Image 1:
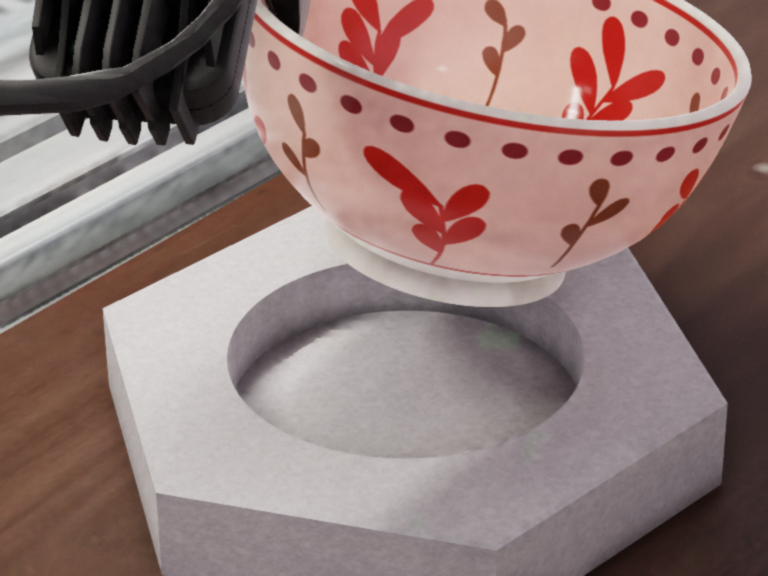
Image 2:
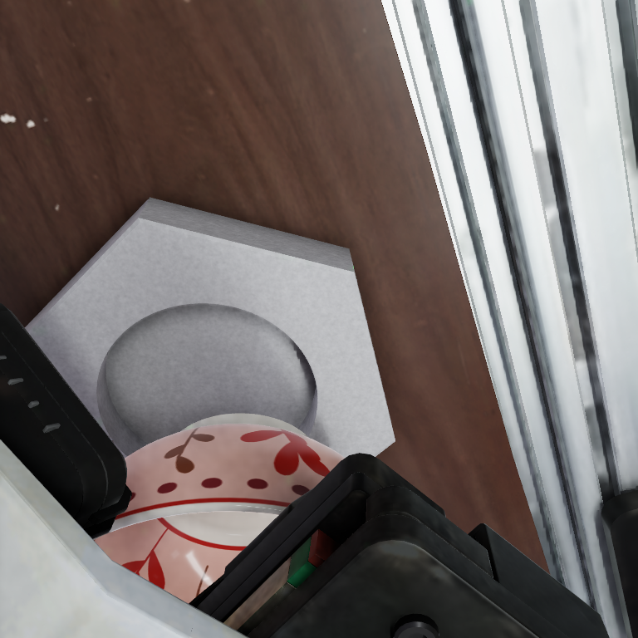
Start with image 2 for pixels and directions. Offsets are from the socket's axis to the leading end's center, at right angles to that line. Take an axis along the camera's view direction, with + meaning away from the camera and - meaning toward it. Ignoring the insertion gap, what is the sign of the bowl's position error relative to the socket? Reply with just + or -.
+
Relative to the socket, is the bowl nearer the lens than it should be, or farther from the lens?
Farther
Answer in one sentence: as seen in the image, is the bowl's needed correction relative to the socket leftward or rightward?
Its needed correction is leftward.
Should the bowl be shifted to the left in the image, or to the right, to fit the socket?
It should be shifted to the left.
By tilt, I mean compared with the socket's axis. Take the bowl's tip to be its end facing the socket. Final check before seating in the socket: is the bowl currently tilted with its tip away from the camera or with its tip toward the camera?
It is tilted with its tip 12.9° toward the camera.
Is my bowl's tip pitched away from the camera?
No.
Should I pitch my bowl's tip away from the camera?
Yes.
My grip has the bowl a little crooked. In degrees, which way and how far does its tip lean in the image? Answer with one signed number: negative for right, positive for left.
1.5°
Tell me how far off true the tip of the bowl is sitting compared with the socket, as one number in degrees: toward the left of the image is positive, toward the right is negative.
1.5°
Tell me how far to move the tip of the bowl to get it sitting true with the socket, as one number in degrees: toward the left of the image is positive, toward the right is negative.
-1.5°
